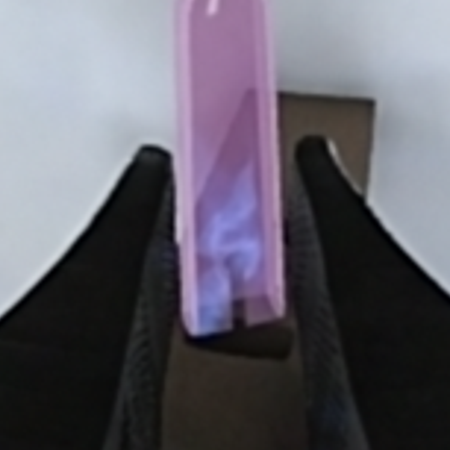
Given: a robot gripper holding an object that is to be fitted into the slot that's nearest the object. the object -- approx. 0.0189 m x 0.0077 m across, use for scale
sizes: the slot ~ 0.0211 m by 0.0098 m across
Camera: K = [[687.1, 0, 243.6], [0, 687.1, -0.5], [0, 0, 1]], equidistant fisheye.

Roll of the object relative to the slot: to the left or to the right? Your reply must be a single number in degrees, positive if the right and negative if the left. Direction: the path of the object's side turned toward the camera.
28.4

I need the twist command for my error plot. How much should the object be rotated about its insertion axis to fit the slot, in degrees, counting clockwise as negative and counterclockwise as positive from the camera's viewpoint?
-28.4°

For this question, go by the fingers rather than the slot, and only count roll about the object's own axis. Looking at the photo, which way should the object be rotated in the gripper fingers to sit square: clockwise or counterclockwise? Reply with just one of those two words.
clockwise

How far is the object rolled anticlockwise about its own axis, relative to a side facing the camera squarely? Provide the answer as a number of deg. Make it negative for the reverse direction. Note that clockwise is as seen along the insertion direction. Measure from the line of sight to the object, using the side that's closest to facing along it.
14.0

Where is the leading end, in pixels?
x=233, y=314

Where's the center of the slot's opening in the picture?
x=238, y=337

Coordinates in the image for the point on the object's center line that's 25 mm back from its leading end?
x=229, y=213

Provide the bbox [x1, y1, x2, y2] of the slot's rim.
[183, 315, 294, 360]

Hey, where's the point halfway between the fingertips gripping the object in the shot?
x=231, y=196

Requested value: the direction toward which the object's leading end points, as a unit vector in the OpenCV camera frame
[0.02, 0.94, 0.34]

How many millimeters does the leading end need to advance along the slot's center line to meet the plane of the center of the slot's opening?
5.0 mm

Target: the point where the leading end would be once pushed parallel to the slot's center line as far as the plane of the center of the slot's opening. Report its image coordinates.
x=234, y=330
